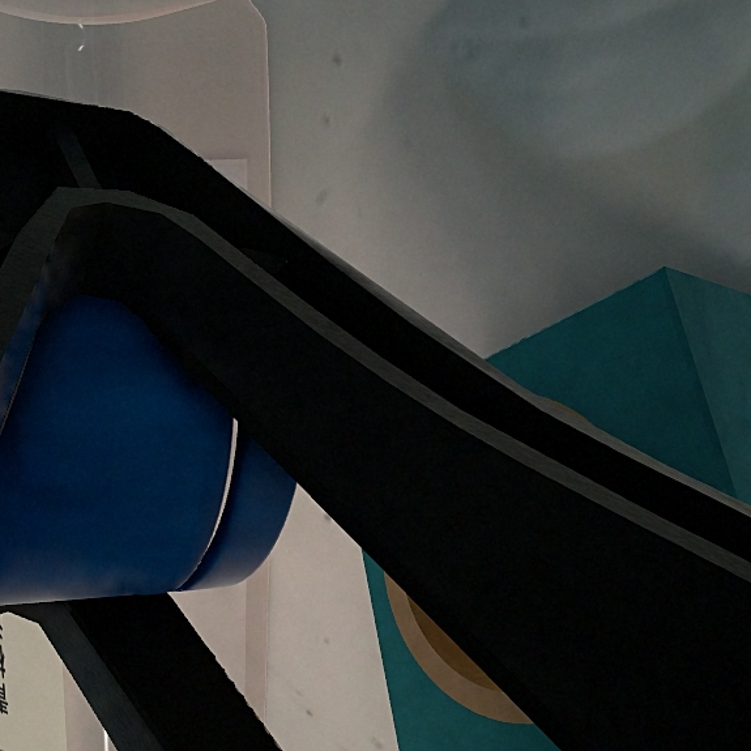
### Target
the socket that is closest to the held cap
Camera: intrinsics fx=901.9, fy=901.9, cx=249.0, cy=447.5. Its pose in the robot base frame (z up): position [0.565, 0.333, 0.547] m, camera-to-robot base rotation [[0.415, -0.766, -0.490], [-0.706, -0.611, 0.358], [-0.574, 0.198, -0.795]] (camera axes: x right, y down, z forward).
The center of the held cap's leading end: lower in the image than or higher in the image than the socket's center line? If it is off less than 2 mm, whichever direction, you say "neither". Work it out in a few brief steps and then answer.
Leading end at (212, 393), socket at (498, 554)
Gap along the axis ≈ 47.3 mm
Pushed straight in, it lands at (567, 433)
Its miss has a component of 124.0 px up in the image
Scale that way ≈ 8.77 px/mm
Offset = 124.0 / 8.77 = 14.1 mm
So: higher
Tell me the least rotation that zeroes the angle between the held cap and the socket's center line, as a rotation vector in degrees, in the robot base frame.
[5, 9, -4]
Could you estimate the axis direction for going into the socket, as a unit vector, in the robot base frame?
[0.00, -0.39, -0.92]
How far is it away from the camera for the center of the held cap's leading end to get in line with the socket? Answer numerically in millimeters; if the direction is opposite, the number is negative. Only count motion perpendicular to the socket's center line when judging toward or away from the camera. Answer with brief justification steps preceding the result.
Leading end at (212, 393), socket at (498, 554)
Gap along the axis ≈ 47.3 mm
Pushed straight in, it lands at (567, 433)
Its miss has a component of 64.8 px towards the camera
Scale that way ≈ 7.42 px/mm
Offset = 64.8 / 7.42 = 8.7 mm
So: +8.7
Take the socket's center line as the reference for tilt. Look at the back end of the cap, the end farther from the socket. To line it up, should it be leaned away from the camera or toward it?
Toward it
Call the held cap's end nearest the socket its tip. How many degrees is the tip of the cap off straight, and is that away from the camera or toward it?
10°, toward the camera
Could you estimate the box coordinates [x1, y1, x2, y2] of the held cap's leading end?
[146, 197, 309, 586]
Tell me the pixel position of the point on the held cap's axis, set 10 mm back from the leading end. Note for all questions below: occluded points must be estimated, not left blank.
(90, 393)
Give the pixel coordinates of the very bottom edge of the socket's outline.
(494, 691)
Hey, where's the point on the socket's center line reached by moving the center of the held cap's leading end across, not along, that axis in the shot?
(149, 562)
